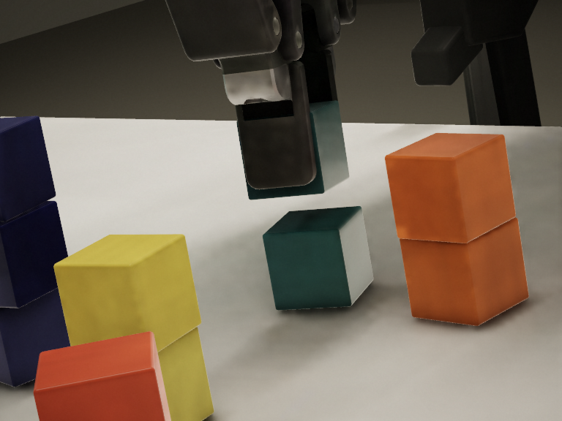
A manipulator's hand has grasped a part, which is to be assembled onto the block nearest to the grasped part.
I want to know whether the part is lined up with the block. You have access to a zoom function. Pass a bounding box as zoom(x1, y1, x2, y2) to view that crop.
zoom(200, 50, 400, 250)
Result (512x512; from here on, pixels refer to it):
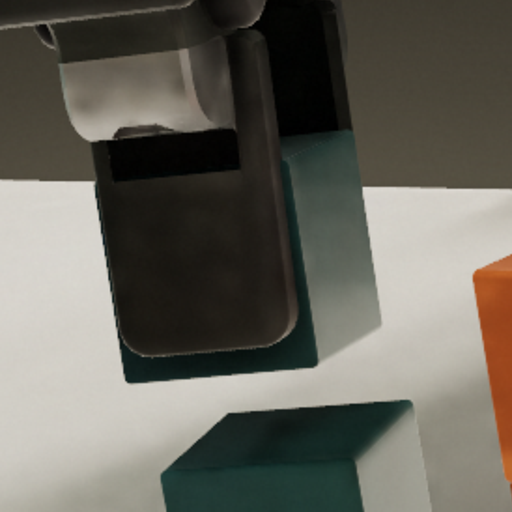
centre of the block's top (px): (287, 434)
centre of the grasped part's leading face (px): (255, 357)
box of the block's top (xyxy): [155, 396, 415, 473]
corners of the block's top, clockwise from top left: (155, 473), (224, 411), (415, 396), (353, 459)
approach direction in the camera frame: [0.17, 0.95, 0.25]
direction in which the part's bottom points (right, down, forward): [0.15, 0.97, 0.16]
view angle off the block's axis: 75.0°
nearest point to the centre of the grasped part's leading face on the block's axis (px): (274, 358)
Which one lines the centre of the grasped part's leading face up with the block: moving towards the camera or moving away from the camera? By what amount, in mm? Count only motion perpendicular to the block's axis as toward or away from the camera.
towards, 2.5 mm
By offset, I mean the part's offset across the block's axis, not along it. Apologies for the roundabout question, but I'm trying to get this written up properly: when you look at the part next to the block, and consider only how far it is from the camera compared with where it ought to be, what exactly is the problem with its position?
It's too far from the camera
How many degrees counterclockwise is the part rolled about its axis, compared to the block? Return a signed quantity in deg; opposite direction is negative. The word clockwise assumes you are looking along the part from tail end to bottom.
-0.7
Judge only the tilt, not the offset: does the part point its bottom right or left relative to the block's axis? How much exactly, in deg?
left, 1.2°
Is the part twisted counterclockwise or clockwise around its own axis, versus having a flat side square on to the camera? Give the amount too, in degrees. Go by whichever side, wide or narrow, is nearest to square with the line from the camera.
clockwise, 21.8°
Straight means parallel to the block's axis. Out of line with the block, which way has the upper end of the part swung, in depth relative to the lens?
Away from the lens
